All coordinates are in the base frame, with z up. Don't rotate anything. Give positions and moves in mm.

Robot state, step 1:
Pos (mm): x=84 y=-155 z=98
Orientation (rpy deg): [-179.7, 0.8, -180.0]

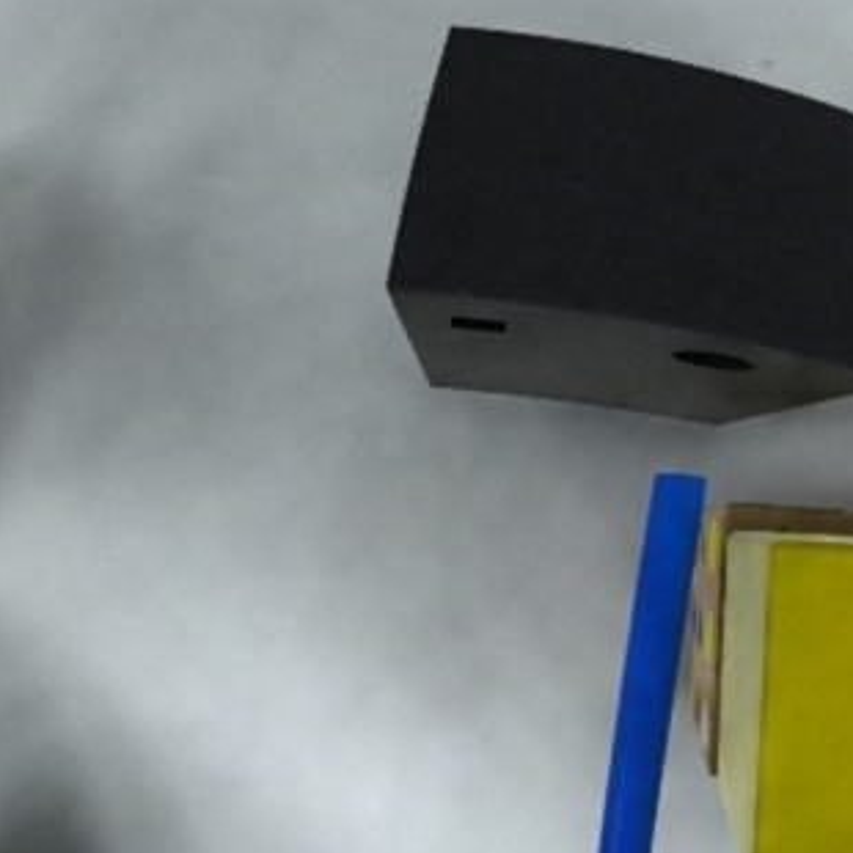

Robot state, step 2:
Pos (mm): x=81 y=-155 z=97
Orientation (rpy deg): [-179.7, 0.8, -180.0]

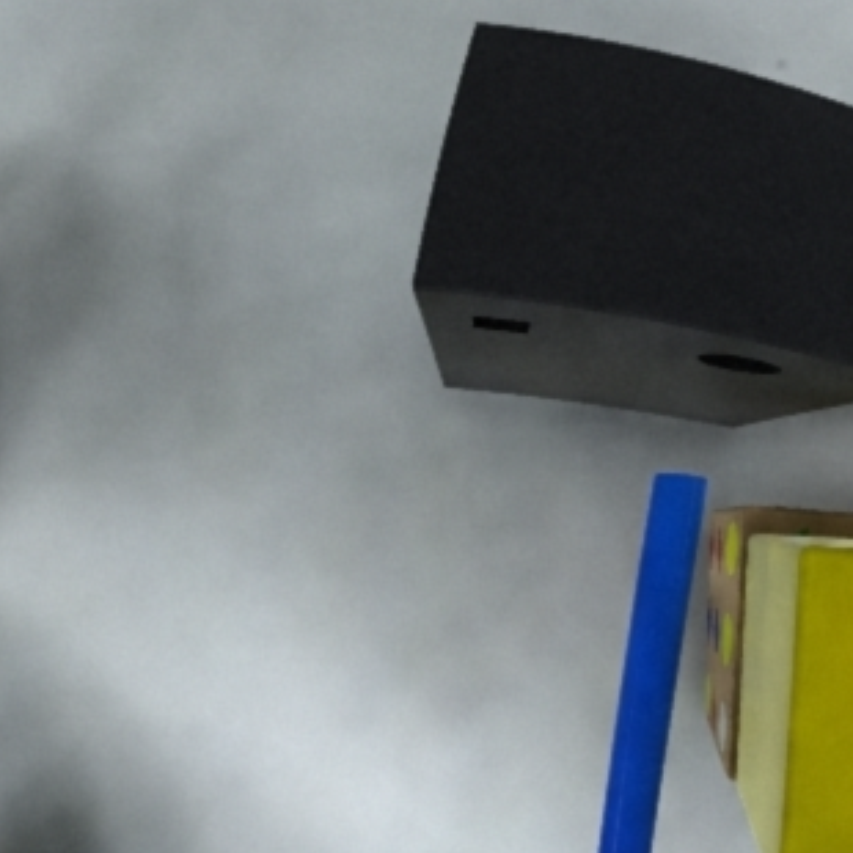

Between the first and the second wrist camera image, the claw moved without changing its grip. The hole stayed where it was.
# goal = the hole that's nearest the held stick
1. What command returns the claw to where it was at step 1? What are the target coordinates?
x=84 y=-155 z=98
